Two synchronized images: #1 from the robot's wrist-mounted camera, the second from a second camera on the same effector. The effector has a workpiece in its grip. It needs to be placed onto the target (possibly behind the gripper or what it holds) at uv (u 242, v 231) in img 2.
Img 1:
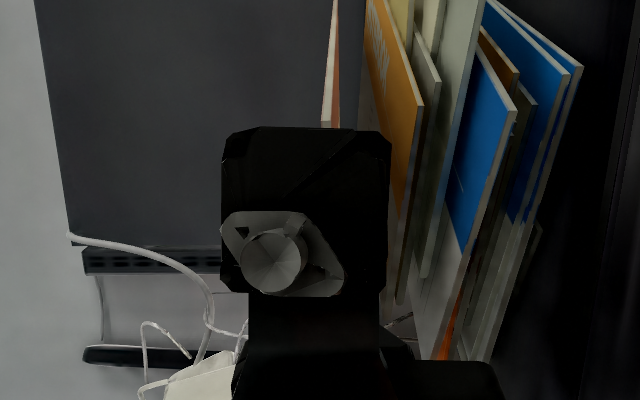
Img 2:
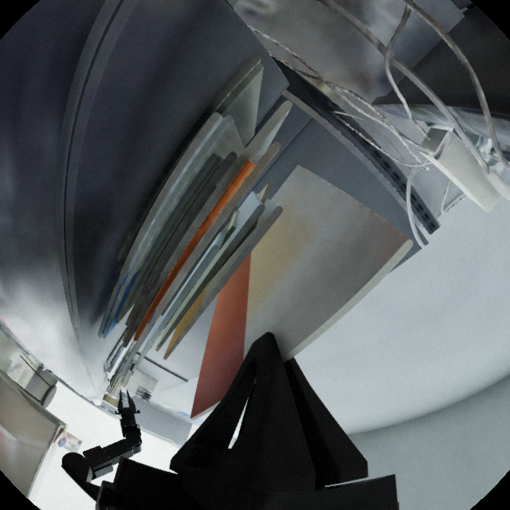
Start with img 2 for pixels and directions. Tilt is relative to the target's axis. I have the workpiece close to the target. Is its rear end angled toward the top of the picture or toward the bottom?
Top
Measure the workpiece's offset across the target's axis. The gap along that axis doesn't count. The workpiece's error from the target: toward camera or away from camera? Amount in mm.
Toward camera, 24.4 mm.
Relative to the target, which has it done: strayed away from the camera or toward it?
toward
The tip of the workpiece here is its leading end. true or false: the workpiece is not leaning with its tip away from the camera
true
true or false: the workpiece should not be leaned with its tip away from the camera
false
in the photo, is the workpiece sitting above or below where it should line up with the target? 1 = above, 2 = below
2
